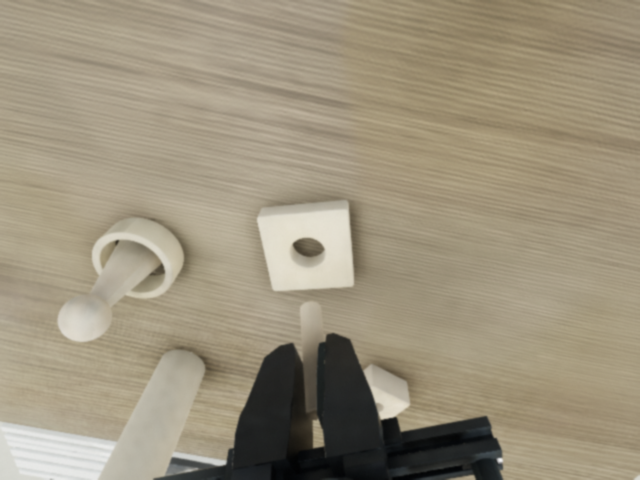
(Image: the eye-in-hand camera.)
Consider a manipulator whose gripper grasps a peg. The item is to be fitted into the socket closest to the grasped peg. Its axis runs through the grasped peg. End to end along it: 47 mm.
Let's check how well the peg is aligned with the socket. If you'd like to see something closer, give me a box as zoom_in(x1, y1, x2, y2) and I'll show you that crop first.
zoom_in(250, 190, 460, 400)
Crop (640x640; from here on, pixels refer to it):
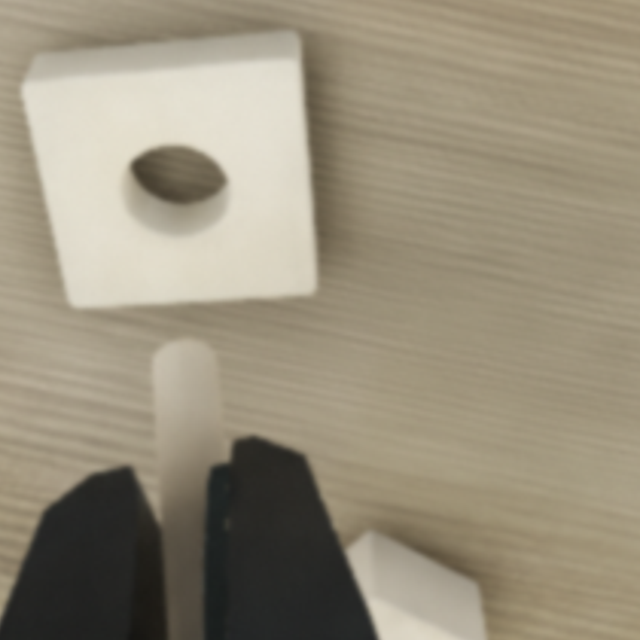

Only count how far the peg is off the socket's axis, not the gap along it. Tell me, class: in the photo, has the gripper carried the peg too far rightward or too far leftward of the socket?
It has carried it too far rightward.

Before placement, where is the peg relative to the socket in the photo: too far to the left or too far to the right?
It's too far to the right.

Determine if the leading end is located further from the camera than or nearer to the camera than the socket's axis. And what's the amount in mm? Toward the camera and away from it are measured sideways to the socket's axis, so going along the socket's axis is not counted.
5.5 mm further

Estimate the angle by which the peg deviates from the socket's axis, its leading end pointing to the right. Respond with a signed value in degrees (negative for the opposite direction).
-9

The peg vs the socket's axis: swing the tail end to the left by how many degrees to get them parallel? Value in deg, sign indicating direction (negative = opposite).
+9

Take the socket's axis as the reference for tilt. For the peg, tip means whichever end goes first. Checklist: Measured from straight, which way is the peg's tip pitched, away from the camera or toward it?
The tip is pitched 9° toward the camera.

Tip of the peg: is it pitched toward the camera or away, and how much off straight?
Toward, 9°
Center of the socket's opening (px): (175, 193)
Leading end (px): (184, 357)
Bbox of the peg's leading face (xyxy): [152, 336, 215, 376]
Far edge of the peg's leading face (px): (180, 376)
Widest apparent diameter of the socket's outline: 109 px
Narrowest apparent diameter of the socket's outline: 90 px
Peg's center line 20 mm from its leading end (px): (193, 480)
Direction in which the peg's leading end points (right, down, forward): [-0.08, -0.66, 0.75]
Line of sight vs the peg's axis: 51°
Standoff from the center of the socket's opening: 32.2 mm
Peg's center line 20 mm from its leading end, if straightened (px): (170, 463)
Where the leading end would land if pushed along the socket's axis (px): (201, 225)
